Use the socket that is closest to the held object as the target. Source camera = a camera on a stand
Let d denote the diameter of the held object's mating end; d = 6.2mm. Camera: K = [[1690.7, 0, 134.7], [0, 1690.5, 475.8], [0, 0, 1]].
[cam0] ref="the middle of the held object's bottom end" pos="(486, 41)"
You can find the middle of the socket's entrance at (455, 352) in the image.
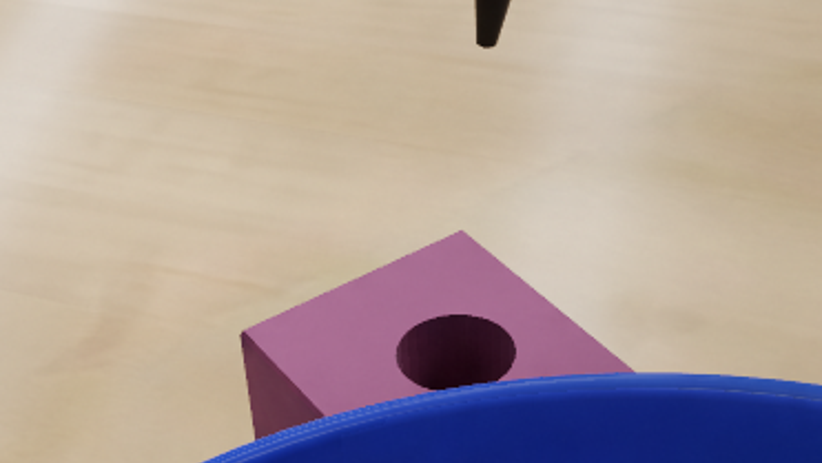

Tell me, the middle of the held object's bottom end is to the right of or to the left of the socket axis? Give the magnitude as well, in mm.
Right, 3.0 mm
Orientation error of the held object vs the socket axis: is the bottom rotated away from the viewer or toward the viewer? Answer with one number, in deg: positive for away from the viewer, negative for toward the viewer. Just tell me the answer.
3
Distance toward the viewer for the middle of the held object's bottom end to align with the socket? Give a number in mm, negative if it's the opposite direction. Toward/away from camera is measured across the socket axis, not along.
-0.1
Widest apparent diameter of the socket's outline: 120 px
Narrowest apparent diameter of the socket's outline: 77 px
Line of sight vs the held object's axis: 56 deg
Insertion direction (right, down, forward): [0.15, 0.70, 0.70]
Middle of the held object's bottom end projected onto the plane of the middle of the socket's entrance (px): (489, 352)
